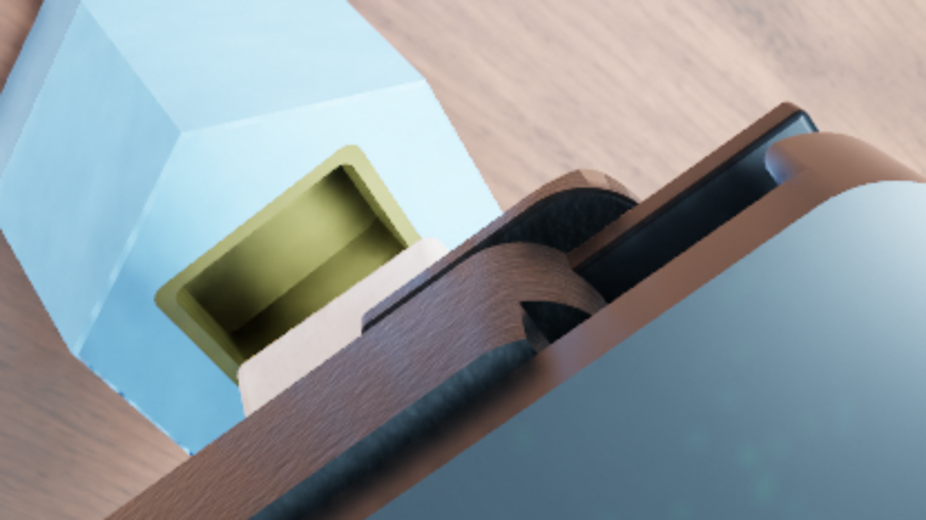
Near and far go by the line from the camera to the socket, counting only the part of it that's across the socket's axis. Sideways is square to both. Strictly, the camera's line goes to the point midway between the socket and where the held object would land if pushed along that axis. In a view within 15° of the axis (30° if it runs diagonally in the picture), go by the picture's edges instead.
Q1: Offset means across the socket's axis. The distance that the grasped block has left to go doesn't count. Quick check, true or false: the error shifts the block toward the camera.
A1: True
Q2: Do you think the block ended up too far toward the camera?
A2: Yes
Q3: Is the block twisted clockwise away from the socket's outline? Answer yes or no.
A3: No
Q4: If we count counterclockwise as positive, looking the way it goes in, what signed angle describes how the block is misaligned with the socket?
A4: 6°
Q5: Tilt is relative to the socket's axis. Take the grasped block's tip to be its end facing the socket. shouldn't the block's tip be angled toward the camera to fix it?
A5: yes
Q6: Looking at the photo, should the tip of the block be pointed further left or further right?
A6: It should be pointed further left.
